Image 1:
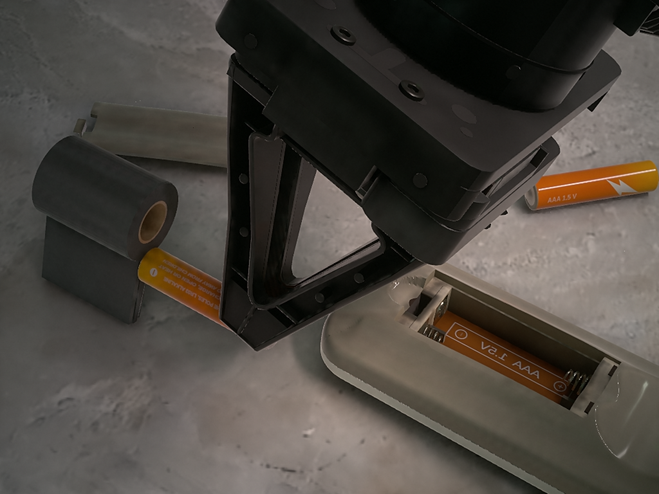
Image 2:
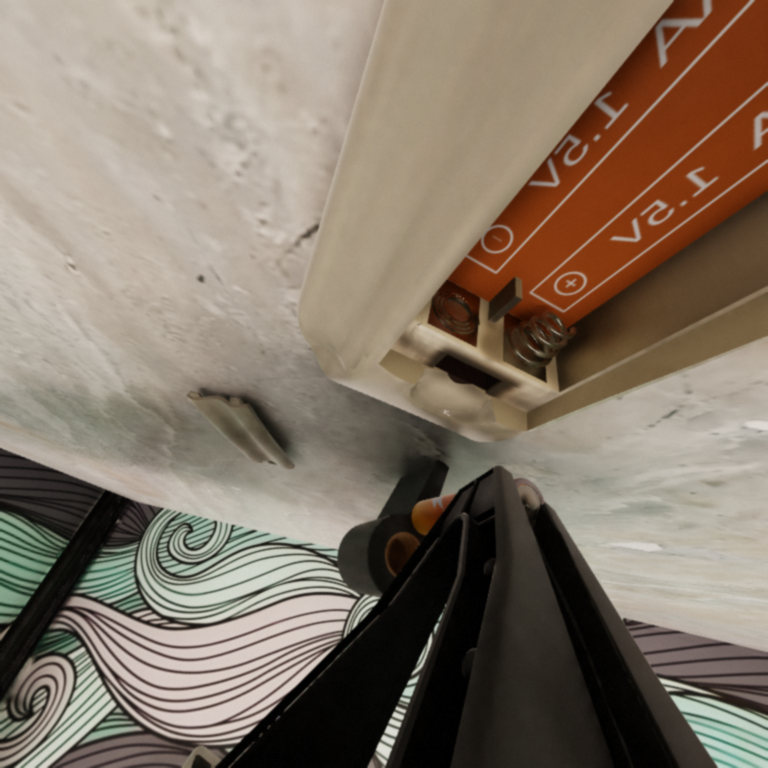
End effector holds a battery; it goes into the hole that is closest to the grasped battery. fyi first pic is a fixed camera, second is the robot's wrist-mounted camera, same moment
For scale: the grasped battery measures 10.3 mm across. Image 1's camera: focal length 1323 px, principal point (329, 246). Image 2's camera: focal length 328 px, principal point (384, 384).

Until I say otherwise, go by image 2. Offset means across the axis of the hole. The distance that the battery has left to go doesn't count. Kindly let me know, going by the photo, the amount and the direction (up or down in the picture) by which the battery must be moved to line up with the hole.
Down, 9.6 mm
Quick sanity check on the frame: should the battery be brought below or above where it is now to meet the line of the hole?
Below
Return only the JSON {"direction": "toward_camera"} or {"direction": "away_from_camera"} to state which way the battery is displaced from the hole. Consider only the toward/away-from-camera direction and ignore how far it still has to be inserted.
{"direction": "away_from_camera"}
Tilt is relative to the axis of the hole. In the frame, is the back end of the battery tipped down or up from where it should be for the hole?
down
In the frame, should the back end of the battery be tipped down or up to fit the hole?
up
